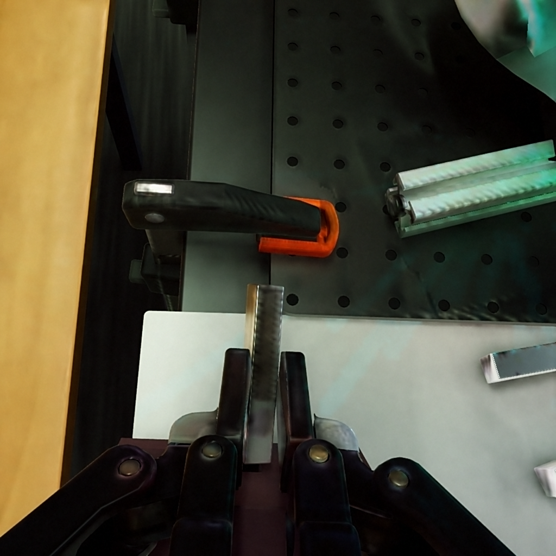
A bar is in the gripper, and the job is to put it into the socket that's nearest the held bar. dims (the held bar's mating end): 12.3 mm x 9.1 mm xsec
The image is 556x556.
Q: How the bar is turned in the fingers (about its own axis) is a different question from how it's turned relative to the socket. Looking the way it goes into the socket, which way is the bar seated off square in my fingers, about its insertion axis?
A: Counterclockwise
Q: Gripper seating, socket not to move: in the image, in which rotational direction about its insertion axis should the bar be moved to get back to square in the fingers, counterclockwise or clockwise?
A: Clockwise
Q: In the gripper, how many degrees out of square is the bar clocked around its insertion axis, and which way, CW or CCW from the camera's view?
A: 14° CCW
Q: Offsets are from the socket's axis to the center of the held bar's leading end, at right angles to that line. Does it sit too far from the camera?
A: No.
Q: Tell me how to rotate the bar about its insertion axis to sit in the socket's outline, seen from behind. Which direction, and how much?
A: Clockwise, 11 degrees
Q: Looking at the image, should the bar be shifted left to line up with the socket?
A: Yes
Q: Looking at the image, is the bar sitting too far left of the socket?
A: No
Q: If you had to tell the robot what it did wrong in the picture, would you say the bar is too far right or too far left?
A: I'd say it's too far right.
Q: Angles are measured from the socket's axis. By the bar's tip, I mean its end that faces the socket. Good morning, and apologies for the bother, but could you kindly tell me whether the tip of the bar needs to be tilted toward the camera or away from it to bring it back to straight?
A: Away
